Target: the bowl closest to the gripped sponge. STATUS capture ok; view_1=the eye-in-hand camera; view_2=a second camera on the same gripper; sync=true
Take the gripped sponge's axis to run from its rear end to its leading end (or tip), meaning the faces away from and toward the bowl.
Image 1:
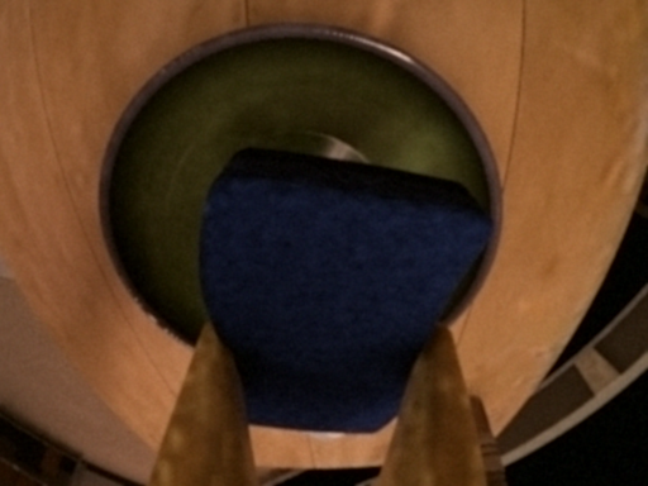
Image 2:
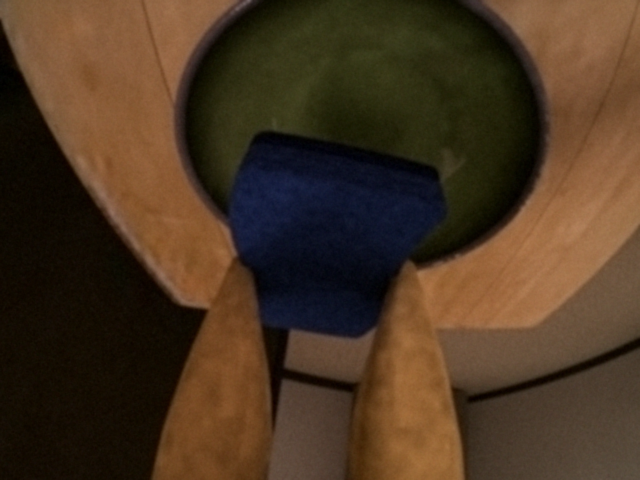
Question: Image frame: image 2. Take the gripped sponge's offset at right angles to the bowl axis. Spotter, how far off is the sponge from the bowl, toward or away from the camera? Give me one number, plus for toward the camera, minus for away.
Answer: -8 mm

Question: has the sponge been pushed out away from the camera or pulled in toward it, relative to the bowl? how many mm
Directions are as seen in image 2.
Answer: pushed out away from the camera, 8 mm

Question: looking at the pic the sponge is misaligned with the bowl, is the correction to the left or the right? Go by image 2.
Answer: to the right

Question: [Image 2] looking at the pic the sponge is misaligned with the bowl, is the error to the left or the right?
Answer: to the left
